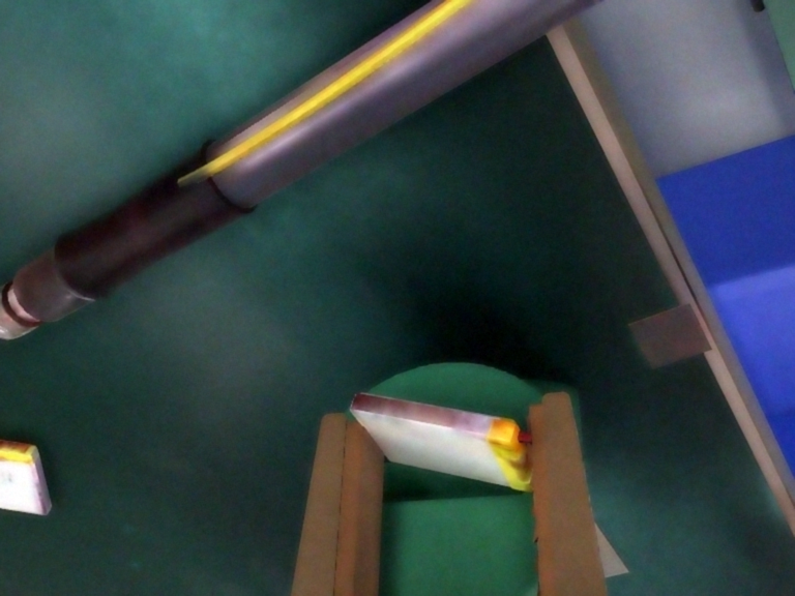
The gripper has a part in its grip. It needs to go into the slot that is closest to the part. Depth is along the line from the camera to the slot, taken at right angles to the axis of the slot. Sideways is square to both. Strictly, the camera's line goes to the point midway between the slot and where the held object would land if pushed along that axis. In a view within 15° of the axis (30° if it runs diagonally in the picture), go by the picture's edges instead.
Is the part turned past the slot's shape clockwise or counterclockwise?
clockwise

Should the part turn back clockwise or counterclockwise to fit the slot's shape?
counterclockwise
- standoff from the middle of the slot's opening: 0.5 mm

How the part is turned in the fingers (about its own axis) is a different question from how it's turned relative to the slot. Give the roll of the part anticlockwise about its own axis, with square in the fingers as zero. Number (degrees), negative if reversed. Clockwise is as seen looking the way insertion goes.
-17
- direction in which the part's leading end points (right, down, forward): [0.26, 0.59, 0.76]
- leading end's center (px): (461, 468)
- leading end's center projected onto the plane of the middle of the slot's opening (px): (461, 469)
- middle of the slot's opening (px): (439, 478)
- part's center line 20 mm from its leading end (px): (435, 412)
